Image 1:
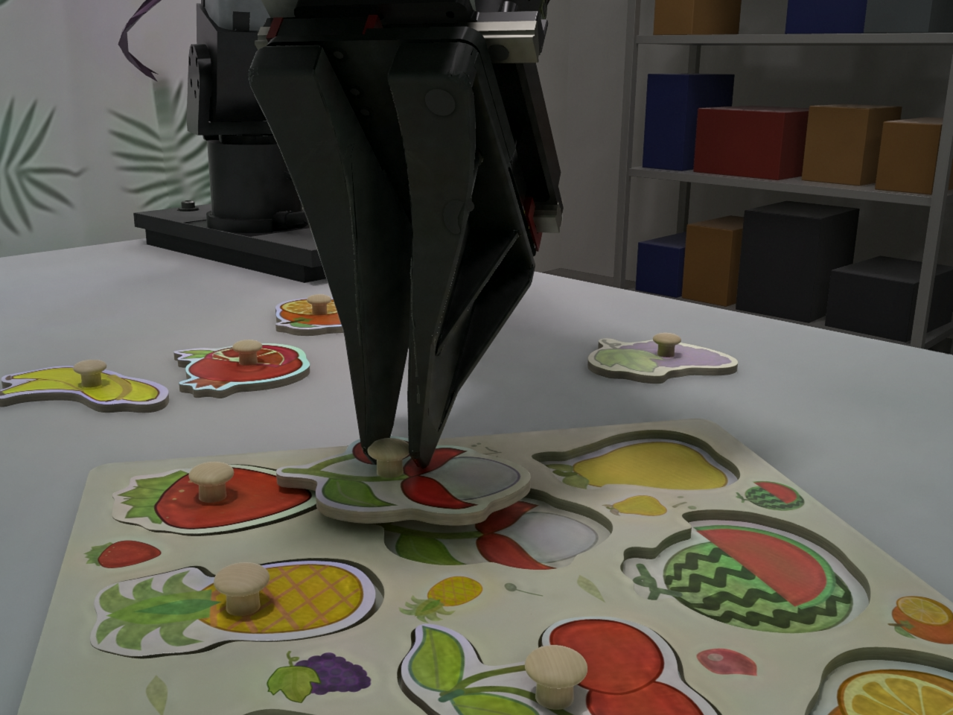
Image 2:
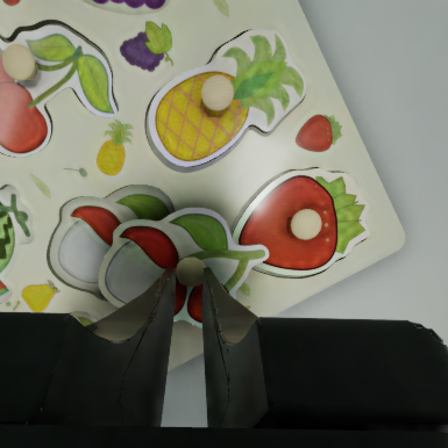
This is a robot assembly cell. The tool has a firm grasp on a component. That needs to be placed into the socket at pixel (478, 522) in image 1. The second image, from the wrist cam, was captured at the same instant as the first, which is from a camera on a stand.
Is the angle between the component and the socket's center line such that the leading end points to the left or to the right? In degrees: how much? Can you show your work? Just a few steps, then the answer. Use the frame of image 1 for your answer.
Leading end at [403, 485]
10 mm back along its center line: [402, 455]
If it were straight, that would be at [403, 455]
The difference has a component of 0.5 px to the left
At about 3.3 px/mm, that's 0.5 / 3.3 = 0.2 mm
Its tail end leans asin(0.2 / 10) = 1° that way, so its leading end points to the right
Final answer: Right, 1°

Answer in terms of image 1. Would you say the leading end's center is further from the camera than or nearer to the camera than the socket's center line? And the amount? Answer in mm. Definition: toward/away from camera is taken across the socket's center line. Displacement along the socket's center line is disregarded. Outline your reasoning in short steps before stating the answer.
Image 1: leading end at [403, 485], socket at [478, 522]
Image 2: leading end at [182, 266], socket at [126, 245]
Let g be the gap along the axis, d the offset away from image 1's camera, and s the offset to the right in image 1
s ≈ -22.4 mm
In image 1 it looks 10.8 mm out along the axis: 0.89 g + 0.45 d + 0.02 s = 10.8
In image 2 it looks 20.1 mm across the axis (down is positive): 0.99 d - 0.16 s = 20.1
Solving: g = 4.2 mm, d = 16.7 mm
Final answer: Further, 16.7 mm

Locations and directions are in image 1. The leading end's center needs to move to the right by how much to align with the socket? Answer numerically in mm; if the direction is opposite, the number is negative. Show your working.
Leading end at [403, 485], socket at [478, 522]
Gap along the axis ≈ 4.3 mm
Pushed straight in, it lands at [403, 498]
Its miss has a component of 74.7 px to the left
Scale that way ≈ 3.34 px/mm
Offset = 74.7 / 3.34 = 22.4 mm
Final answer: 22.4

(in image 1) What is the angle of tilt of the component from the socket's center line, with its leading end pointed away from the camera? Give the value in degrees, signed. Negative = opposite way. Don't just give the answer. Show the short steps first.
If it were straight, the component would be seen about 66° from end-on
It's seen about 65° from end-on
Its tail end leans 66 - 65 = 1° nearer to the camera, so its leading end points further from the camera
Final answer: 1

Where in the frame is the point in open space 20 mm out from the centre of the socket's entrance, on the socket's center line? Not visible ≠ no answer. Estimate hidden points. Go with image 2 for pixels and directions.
[114, 251]

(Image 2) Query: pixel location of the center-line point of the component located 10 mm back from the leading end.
[180, 270]

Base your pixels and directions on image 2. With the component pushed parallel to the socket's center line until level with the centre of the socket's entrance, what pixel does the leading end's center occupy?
[182, 264]

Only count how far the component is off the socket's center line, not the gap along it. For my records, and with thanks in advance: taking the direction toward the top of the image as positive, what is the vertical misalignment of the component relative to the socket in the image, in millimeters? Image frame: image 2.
-9.0 mm

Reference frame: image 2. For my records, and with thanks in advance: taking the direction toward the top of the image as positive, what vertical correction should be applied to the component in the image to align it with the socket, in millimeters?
+9.0 mm

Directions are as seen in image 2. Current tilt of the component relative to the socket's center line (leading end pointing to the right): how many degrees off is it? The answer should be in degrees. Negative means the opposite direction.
-1
